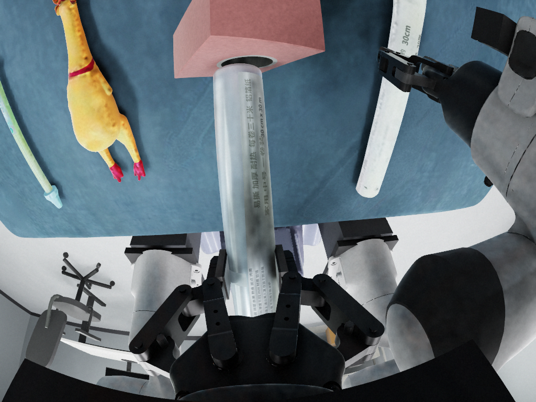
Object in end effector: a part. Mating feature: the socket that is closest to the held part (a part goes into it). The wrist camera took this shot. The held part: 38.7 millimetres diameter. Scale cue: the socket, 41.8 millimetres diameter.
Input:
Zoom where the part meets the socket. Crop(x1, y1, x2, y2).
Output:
crop(100, 0, 370, 270)
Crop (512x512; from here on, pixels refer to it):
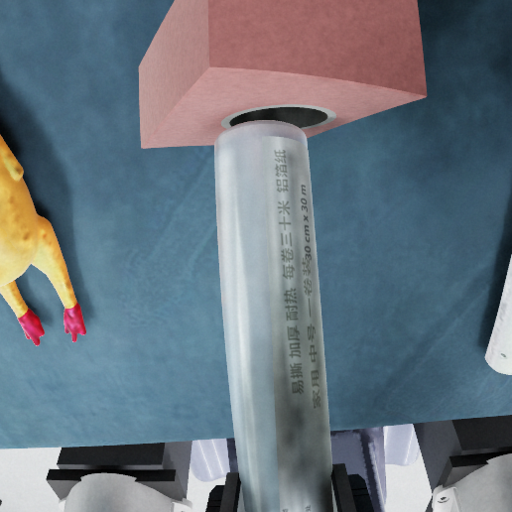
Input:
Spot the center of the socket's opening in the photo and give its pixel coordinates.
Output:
[278, 119]
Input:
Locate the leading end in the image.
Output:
[260, 138]
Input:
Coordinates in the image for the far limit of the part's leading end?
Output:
[262, 154]
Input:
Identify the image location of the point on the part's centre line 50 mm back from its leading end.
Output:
[267, 251]
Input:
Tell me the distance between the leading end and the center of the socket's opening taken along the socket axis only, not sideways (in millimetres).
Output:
8.6 mm
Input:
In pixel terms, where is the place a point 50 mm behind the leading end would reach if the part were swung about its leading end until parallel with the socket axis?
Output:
[267, 253]
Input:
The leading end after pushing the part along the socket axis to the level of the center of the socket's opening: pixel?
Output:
[259, 119]
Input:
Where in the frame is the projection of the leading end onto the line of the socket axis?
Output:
[279, 138]
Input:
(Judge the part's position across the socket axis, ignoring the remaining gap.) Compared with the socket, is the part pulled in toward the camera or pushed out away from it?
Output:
Pulled in
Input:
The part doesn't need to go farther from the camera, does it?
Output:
Yes, it does.
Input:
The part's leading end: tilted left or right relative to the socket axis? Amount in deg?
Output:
0°
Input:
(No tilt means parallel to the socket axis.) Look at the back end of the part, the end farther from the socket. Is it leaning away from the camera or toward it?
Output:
Toward it
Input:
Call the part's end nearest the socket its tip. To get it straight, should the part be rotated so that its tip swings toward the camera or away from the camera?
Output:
Toward the camera
